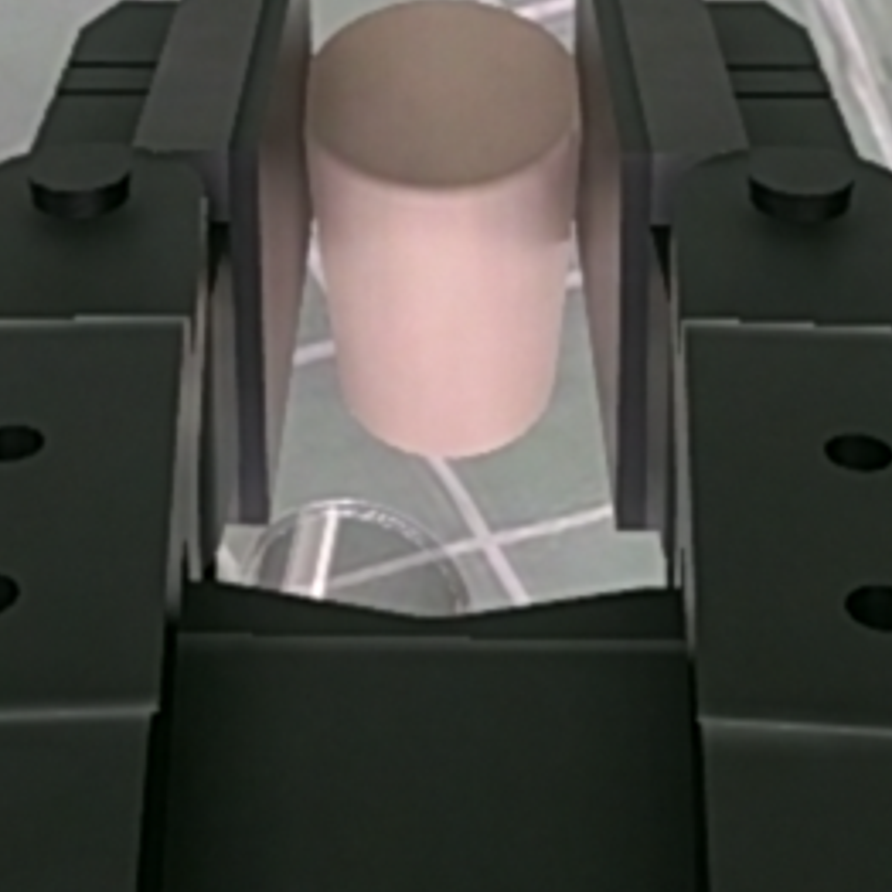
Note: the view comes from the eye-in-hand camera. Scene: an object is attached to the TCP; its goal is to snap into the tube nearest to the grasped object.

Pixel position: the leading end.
(446, 374)
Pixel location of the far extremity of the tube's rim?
(378, 515)
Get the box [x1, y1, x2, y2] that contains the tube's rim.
[248, 509, 460, 697]
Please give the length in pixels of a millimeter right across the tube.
12.6
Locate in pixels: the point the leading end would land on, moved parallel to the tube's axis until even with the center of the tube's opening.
(374, 635)
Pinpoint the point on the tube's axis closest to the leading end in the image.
(424, 339)
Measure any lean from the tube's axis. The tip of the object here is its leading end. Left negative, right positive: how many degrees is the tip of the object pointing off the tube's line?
10.8°
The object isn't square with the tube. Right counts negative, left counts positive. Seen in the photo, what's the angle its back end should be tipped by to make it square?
-10.8°
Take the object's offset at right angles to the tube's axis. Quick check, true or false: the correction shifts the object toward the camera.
False
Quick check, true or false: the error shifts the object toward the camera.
True
